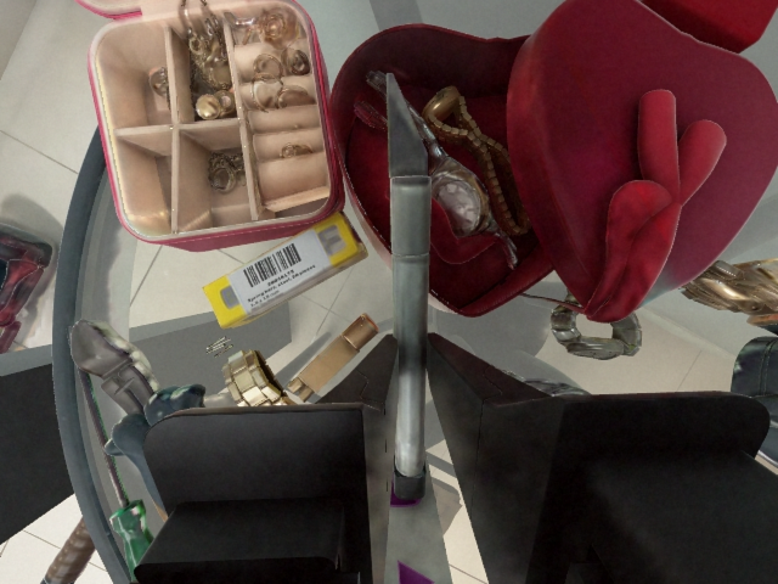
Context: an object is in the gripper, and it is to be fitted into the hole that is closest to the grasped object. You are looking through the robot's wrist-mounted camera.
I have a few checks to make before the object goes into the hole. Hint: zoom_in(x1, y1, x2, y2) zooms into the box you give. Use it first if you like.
zoom_in(340, 400, 490, 550)
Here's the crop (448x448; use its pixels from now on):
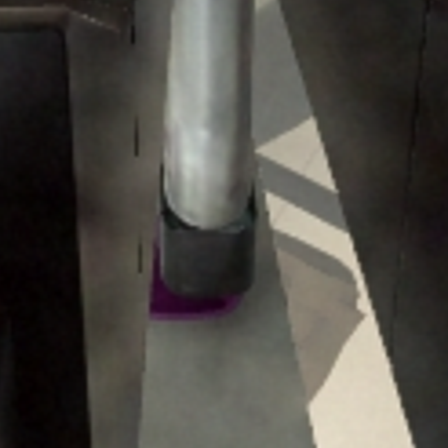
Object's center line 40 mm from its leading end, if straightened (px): [201, 55]
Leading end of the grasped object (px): [206, 257]
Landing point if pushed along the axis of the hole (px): [207, 265]
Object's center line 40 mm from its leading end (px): [207, 53]
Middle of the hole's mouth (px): [184, 262]
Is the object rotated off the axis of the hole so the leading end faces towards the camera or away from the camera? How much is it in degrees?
Towards, 1°
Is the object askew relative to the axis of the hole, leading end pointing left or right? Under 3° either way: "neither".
neither
